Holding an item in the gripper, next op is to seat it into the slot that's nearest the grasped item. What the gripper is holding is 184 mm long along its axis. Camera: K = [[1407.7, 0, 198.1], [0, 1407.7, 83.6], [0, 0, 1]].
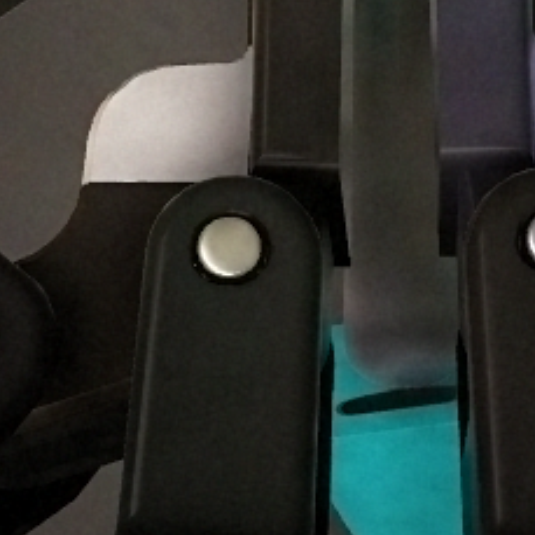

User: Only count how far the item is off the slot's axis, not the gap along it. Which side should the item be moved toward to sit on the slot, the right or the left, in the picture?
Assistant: left

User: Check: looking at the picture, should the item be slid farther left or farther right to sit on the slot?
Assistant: Farther left

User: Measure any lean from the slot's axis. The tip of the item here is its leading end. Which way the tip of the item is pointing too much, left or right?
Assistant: It points too much to the left.

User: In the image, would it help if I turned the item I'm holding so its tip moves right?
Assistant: Yes

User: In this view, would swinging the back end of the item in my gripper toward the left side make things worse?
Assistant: No

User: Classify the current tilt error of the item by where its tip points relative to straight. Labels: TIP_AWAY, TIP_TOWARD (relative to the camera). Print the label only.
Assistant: TIP_AWAY

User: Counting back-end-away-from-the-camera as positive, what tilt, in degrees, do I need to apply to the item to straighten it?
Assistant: 10 degrees

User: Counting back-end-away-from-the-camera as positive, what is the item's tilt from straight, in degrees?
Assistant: -10 degrees

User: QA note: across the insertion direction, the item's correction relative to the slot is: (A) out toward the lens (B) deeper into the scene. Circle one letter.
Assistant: B

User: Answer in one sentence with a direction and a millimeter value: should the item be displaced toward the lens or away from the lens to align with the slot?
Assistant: It should be displaced 0.7 mm away from the lens.

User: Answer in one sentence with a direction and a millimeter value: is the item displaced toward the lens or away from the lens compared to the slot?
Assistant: It is displaced 0.7 mm toward the lens.
